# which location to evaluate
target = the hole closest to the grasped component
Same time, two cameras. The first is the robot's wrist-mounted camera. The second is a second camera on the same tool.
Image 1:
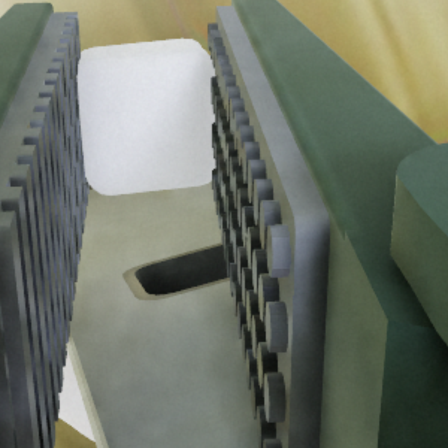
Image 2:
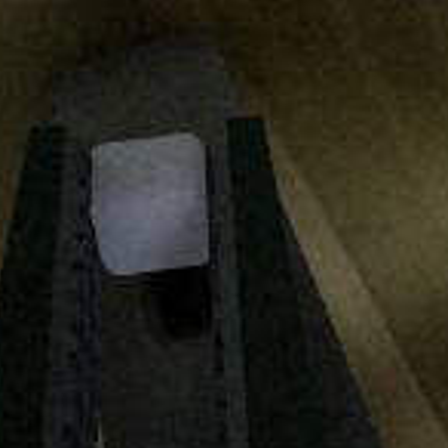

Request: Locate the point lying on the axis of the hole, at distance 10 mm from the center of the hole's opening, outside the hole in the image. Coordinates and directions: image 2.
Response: [194, 240]

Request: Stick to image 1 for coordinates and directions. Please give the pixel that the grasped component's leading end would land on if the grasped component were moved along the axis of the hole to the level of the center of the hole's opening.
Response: [174, 276]

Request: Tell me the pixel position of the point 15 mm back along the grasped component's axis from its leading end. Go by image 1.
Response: [141, 58]

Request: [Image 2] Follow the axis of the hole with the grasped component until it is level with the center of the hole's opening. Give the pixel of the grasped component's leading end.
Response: [180, 301]

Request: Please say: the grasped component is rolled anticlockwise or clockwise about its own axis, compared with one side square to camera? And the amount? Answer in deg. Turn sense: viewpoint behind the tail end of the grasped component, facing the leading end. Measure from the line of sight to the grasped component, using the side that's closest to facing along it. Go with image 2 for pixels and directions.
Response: Clockwise, 2 degrees

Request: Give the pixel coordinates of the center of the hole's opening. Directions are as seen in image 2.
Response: [209, 287]

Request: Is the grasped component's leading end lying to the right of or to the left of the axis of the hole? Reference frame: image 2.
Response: Left

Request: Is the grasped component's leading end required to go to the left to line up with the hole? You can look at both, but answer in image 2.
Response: No

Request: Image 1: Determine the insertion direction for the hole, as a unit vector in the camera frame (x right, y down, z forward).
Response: [0.22, 0.93, 0.31]

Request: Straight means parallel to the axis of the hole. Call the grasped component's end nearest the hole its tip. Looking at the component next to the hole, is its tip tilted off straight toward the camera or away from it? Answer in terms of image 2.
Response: Its tip is tilted off away from the camera.

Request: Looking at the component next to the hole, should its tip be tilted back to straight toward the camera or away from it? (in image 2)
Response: Its tip should be tilted back toward the camera.

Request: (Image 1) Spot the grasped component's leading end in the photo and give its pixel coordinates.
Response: [151, 181]

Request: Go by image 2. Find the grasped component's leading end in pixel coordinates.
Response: [158, 242]

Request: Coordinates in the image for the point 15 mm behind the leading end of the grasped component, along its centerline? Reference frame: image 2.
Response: [146, 169]

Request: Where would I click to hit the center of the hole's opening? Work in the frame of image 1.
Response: [209, 264]
